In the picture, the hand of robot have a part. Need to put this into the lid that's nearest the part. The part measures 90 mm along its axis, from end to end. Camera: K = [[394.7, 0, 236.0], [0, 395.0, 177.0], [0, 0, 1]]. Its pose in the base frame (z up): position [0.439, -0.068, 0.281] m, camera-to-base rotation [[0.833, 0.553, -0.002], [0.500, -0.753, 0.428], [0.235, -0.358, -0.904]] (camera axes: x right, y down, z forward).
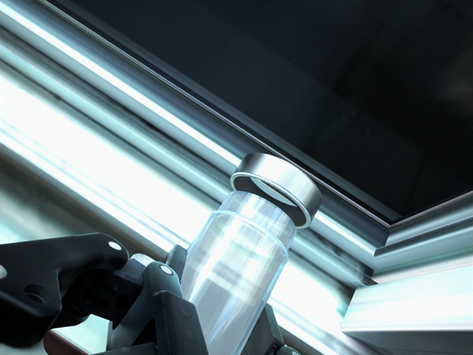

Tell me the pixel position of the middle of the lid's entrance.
(268, 202)
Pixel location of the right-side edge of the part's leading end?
(295, 235)
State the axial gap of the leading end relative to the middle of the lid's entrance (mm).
6 mm
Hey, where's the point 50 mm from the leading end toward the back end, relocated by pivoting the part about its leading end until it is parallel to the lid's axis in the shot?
(205, 306)
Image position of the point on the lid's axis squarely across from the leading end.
(262, 212)
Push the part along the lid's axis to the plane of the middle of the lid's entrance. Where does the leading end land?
(267, 205)
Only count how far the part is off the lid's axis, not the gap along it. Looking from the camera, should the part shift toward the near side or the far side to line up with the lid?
Near side
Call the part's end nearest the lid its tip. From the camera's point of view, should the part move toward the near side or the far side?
Toward the near side.
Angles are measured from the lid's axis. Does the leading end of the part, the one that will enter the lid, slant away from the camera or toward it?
away
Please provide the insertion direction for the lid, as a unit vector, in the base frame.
[0.00, 1.00, 0.07]
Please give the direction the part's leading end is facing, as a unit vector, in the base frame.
[-0.02, 1.00, -0.02]
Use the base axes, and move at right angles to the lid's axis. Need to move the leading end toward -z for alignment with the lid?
No
